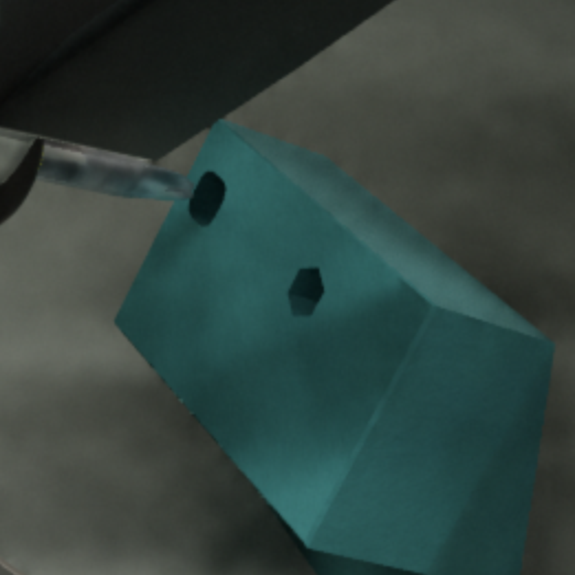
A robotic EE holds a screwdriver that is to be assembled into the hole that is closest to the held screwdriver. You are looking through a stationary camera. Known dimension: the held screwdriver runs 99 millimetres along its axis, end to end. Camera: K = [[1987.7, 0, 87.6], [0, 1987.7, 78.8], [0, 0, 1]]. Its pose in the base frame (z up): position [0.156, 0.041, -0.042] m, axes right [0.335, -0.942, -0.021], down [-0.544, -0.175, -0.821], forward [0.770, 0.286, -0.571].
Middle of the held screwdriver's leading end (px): (188, 190)
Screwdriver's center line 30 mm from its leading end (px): (41, 157)
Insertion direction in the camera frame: [0.81, 0.29, 0.51]
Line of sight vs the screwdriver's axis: 44°
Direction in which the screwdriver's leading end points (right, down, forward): [0.72, 0.19, 0.67]
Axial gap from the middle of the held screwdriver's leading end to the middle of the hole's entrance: 0.31 cm
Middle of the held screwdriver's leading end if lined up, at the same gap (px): (190, 193)
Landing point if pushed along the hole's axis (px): (205, 195)
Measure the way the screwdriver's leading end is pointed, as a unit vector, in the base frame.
[0.65, -0.52, -0.55]
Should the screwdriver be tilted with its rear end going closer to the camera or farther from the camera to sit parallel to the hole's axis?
Farther
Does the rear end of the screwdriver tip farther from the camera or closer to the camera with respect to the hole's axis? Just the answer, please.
Closer
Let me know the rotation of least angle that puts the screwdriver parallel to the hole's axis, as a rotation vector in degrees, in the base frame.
[-5, 4, -10]
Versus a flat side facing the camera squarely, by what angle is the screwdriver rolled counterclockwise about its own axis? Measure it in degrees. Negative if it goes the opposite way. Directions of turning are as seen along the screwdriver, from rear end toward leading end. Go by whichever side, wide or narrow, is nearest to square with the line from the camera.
4
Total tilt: 12°
